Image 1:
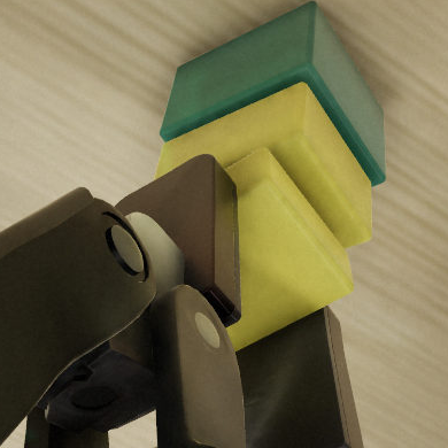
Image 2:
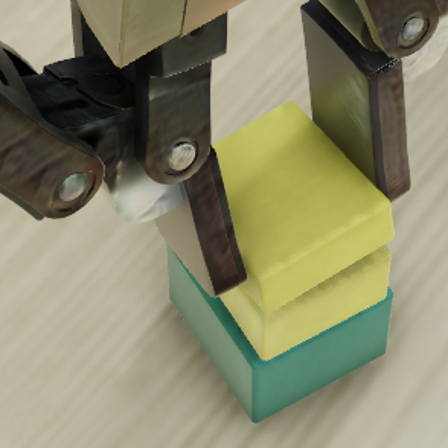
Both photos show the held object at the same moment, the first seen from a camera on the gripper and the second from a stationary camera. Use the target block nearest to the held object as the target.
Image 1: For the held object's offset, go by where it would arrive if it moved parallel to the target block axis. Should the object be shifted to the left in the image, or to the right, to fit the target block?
It should be shifted to the right.

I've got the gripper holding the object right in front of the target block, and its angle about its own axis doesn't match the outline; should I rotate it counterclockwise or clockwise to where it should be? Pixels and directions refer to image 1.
Rotate it 2° clockwise.

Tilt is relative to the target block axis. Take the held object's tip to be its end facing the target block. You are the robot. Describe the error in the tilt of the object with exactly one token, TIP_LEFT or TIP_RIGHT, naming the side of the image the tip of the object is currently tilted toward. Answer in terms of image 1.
TIP_LEFT

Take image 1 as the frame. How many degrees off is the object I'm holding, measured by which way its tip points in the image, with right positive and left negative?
-6°

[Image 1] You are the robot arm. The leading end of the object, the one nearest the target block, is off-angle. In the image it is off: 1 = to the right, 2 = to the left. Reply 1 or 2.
2

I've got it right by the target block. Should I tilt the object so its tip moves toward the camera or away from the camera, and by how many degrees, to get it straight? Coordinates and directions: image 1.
Tip toward the camera, 8°
